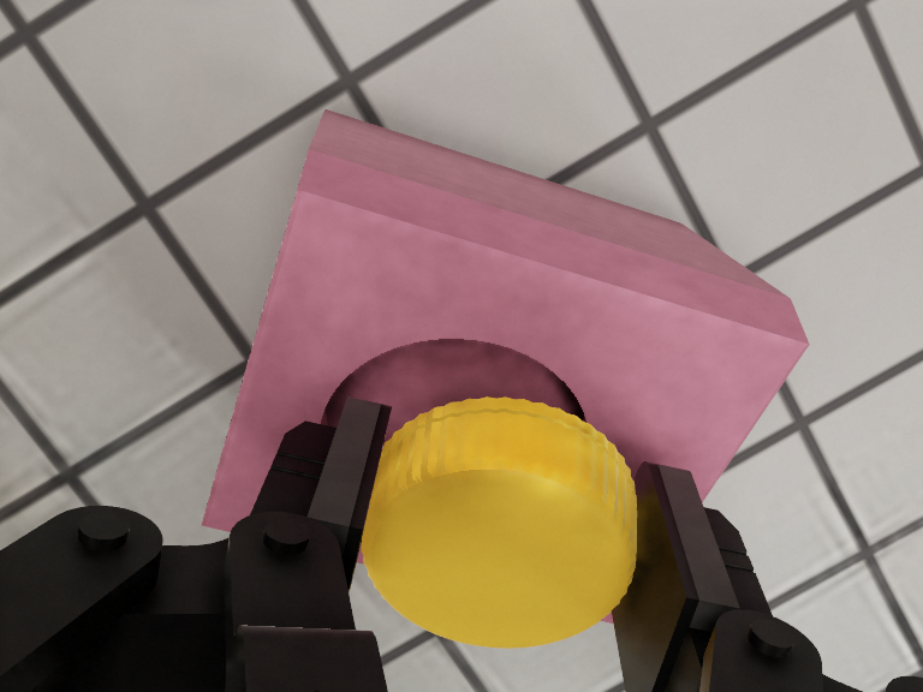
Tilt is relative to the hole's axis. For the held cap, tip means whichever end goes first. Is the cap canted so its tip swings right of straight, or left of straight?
Right
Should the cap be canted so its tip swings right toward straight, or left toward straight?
Left
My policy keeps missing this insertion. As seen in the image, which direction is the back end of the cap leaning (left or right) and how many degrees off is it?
Left, 4.1 degrees
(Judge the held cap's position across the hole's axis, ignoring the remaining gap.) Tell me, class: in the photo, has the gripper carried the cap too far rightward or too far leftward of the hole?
It has carried it too far rightward.
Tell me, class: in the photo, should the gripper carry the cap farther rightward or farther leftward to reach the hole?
It should carry it farther leftward.
